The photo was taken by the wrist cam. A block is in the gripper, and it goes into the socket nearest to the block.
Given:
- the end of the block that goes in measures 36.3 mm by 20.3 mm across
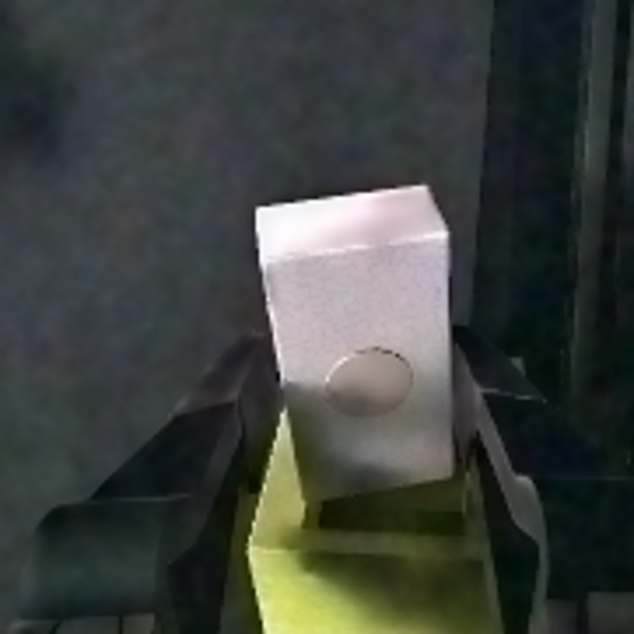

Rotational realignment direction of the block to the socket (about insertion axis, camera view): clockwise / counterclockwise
clockwise
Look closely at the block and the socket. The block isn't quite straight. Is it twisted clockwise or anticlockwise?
anticlockwise
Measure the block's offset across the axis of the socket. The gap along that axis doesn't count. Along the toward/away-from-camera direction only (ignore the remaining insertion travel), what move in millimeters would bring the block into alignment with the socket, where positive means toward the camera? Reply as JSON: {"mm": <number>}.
{"mm": 10.0}
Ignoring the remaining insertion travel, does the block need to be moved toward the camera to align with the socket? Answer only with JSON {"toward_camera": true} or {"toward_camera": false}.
{"toward_camera": true}
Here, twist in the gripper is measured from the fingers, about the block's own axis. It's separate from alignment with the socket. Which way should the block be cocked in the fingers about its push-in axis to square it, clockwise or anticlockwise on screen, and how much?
clockwise, 9°
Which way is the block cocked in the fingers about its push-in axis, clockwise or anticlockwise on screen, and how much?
anticlockwise, 9°
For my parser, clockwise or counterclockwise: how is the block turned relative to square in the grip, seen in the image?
counterclockwise
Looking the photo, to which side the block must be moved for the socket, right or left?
Right
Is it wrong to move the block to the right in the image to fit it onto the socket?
No
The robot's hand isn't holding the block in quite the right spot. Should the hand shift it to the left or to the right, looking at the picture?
It should shift it to the right.
